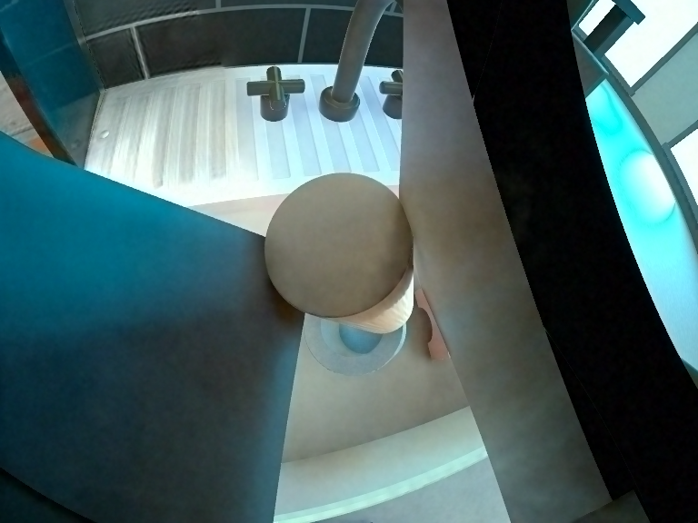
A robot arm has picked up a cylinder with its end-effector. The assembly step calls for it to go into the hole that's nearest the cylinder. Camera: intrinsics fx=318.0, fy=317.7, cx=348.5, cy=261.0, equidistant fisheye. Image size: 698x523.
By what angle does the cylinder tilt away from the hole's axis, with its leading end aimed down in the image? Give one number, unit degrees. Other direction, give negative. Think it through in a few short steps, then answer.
Leading end at [381, 301]
50 mm back along its center line: [365, 280]
If it were straight, that would be at [366, 282]
The difference has a component of 1.5 px up in the image
At about 3.17 px/mm, that's 1.5 / 3.17 = 0.5 mm
Its back end leans asin(0.5 / 50) = 1° that way, so its leading end points down in the image
So: +1

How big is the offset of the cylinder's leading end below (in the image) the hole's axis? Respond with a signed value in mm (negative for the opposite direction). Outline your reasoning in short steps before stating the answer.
Leading end at [381, 301], hole at [352, 325]
Gap along the axis ≈ 1.5 mm
Pushed straight in, it lands at [381, 302]
Its miss has a component of 22.3 px up in the image
Scale that way ≈ 2.12 px/mm
Offset = 22.3 / 2.12 = 10.5 mm
So: -10.5

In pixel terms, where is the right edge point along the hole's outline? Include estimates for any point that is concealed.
[384, 324]

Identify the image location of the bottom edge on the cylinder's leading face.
[381, 333]

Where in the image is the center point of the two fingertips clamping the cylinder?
[346, 250]

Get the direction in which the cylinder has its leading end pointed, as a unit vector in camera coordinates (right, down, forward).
[0.20, 0.25, 0.95]

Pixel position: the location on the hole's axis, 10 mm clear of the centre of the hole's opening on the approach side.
[347, 323]

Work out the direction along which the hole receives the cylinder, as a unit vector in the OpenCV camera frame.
[0.19, 0.24, 0.95]

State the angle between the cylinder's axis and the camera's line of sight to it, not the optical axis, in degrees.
9 degrees

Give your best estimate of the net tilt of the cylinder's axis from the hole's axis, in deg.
1 degree
